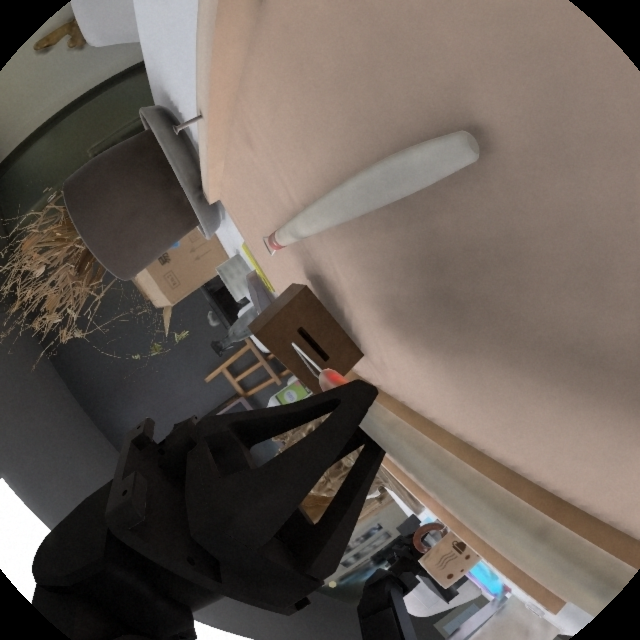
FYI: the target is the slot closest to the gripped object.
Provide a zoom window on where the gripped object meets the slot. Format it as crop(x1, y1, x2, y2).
crop(250, 300, 350, 400)
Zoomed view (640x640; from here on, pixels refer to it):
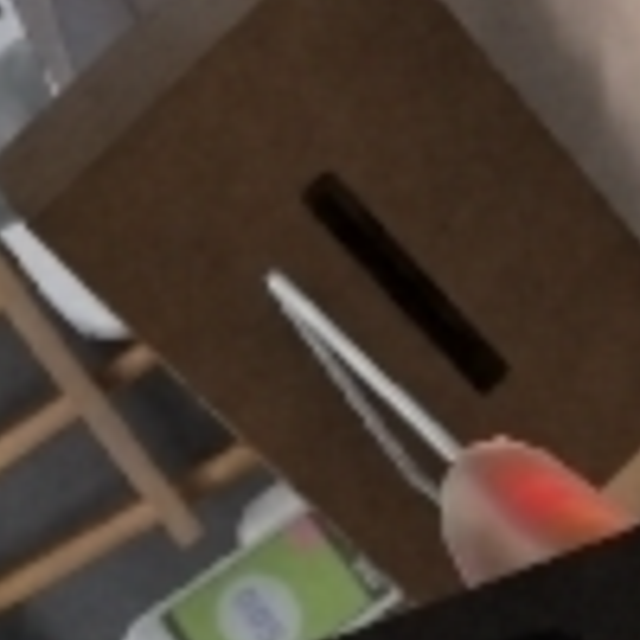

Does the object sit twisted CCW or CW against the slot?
It sits twisted 8° CW.

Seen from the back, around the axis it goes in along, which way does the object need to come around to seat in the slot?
Counterclockwise

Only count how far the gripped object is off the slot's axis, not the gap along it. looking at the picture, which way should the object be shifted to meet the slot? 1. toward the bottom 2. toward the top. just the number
2

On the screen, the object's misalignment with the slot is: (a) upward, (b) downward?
(b) downward

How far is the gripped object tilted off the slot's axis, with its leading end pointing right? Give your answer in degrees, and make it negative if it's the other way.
0

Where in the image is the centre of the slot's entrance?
(409, 286)

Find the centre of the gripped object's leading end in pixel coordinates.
(336, 371)

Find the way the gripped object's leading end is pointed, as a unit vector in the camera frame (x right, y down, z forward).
[-0.37, -0.16, 0.91]

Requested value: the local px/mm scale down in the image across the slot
8.4

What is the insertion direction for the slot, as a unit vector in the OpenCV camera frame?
[-0.38, -0.16, 0.91]

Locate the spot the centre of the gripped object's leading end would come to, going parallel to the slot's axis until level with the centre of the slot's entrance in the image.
(334, 369)
